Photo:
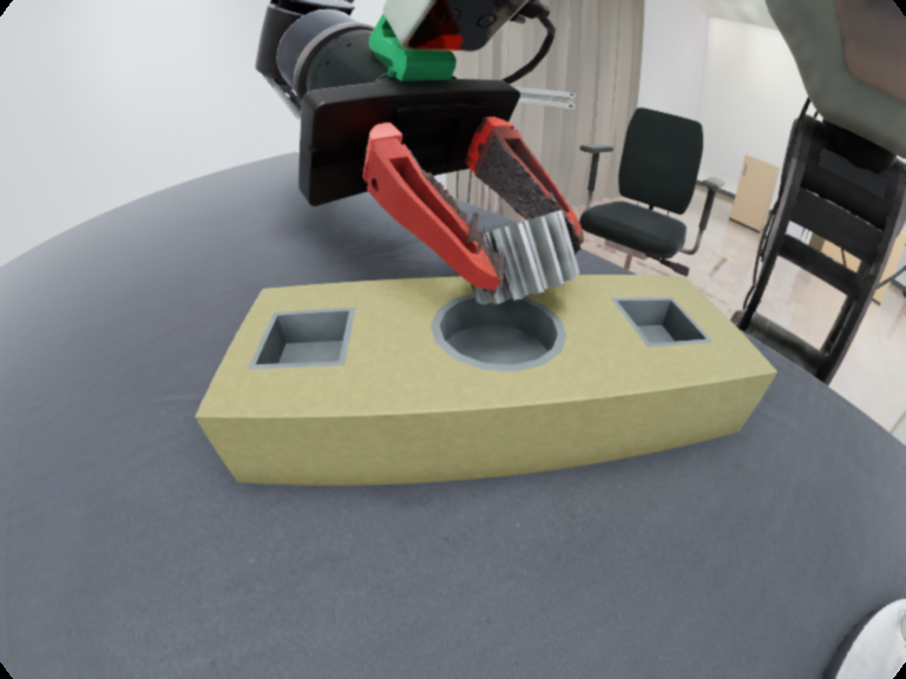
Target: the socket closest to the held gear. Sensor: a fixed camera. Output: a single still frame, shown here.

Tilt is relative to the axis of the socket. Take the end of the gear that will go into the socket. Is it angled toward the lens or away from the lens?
Toward the lens
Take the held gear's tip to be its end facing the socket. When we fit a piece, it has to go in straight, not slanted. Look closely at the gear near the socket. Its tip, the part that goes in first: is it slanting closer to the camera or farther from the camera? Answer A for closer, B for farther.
A
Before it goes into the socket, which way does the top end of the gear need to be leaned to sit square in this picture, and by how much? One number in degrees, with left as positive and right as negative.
-23°
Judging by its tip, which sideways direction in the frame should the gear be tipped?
Left
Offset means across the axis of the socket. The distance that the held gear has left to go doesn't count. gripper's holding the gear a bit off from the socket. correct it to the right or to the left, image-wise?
to the left
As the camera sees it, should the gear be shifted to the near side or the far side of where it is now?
the near side
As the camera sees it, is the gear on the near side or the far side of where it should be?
the far side
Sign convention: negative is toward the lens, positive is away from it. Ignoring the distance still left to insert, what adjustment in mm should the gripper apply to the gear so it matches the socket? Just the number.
-13.2
